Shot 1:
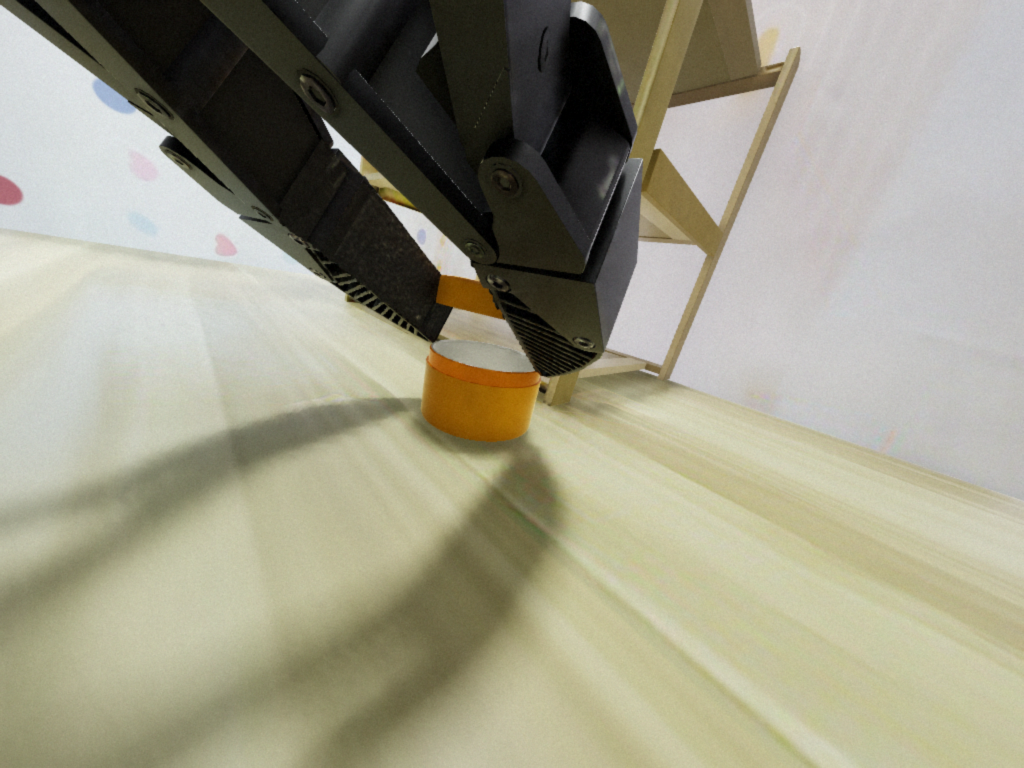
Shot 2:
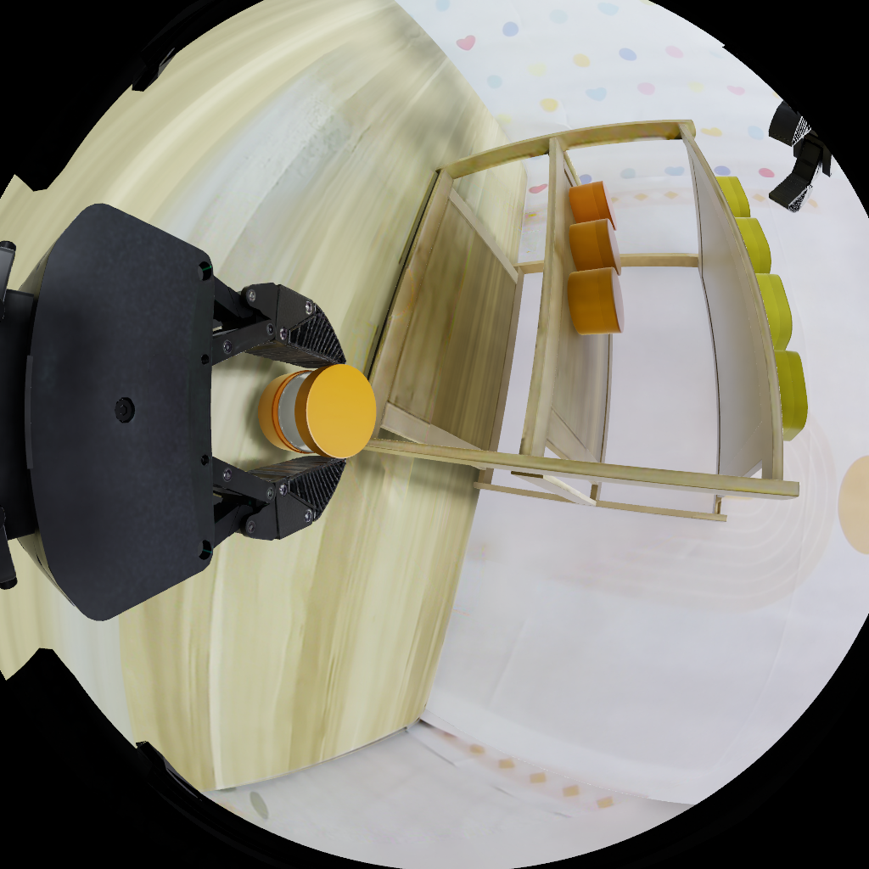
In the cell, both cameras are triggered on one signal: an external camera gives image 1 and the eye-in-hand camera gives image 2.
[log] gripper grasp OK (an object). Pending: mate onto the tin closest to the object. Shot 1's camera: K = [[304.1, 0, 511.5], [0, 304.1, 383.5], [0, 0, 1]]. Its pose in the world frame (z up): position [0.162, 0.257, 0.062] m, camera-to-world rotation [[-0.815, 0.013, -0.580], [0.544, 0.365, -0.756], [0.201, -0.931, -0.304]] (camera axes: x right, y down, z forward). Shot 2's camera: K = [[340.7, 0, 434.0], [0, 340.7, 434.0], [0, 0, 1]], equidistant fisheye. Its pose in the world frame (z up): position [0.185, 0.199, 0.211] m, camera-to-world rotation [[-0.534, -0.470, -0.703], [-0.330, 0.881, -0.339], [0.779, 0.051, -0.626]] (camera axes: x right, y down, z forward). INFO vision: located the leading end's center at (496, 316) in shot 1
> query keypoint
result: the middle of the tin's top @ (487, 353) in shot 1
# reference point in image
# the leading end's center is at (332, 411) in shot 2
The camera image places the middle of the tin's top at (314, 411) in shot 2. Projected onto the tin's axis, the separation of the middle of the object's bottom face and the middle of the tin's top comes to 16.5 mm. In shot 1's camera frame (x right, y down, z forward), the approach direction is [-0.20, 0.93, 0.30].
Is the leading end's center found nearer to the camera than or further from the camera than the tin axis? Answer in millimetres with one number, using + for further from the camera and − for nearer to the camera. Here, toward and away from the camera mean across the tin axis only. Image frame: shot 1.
2

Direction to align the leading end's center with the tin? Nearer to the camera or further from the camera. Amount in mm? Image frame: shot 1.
2 mm nearer

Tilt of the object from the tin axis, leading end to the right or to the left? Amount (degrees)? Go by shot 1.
2° left

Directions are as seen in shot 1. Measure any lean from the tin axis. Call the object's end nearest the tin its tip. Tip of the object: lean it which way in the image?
Right

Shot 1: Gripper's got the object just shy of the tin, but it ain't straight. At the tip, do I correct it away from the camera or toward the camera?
Away

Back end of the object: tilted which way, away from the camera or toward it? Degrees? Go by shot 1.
Away from the camera, 5°
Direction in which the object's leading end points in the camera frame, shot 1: [-0.23, 0.95, 0.21]
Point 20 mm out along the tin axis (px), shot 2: (332, 411)
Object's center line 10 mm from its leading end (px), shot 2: (343, 411)
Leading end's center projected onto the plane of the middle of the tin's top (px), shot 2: (317, 411)
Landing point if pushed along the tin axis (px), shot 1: (489, 353)

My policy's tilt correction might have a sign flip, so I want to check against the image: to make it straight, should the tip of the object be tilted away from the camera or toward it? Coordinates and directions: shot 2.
The tip should be tilted away from the camera.
